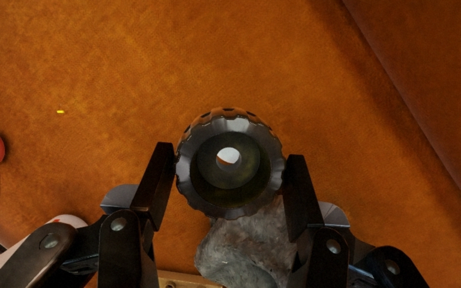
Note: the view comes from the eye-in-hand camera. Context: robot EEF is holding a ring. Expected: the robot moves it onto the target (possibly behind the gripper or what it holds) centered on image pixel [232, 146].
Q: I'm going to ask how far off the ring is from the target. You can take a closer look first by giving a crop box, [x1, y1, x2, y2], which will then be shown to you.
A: [120, 90, 290, 260]
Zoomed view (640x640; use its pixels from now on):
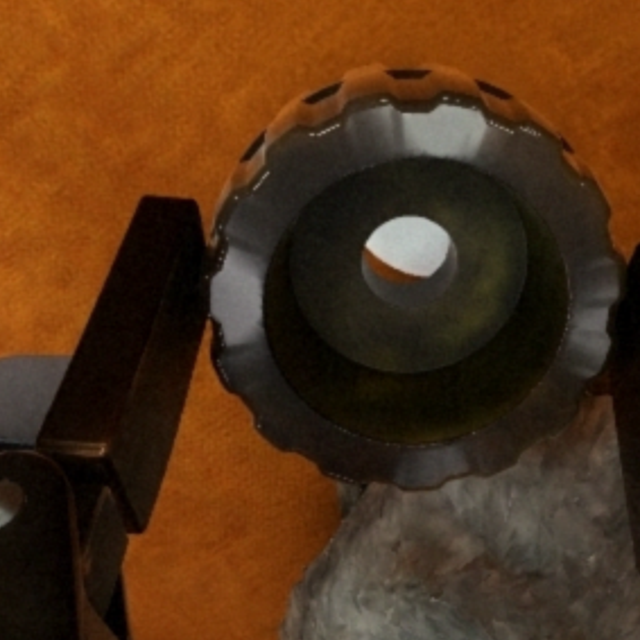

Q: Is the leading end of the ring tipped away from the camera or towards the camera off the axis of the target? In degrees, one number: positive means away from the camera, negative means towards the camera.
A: 7

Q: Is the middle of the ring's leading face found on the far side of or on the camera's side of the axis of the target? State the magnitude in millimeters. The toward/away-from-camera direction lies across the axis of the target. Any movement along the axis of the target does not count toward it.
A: Far side, 2.9 mm

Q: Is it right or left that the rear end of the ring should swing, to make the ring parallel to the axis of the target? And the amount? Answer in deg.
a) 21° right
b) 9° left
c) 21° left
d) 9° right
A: b

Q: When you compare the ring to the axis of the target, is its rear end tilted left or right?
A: Right

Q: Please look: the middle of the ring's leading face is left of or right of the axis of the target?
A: Left

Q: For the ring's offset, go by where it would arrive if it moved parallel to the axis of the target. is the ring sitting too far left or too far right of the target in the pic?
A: too far left
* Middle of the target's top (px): (424, 214)
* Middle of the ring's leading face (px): (405, 240)
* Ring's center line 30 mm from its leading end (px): (417, 304)
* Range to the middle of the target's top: 13.5 cm
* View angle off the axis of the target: 19°
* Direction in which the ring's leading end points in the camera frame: [-0.07, -0.24, 0.97]
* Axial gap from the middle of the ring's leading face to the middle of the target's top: 7.9 mm
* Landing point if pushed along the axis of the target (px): (410, 225)
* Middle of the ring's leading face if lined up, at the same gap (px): (420, 229)
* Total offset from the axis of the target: 3.4 mm
